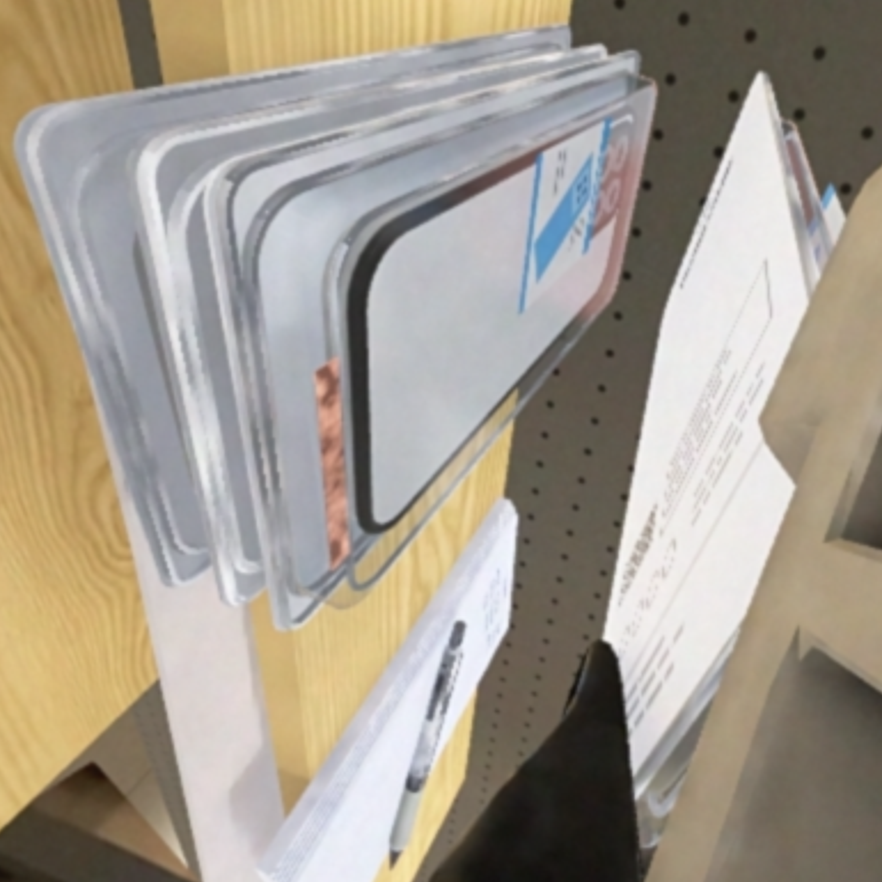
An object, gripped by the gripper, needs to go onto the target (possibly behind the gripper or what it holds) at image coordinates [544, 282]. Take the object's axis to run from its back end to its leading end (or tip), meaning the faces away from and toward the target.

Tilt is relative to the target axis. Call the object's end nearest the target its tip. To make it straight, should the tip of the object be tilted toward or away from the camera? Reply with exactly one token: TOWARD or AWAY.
AWAY
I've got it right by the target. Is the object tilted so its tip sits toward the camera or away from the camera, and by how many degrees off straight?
Tip toward the camera, 12°
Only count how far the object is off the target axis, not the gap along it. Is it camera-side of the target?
Yes.
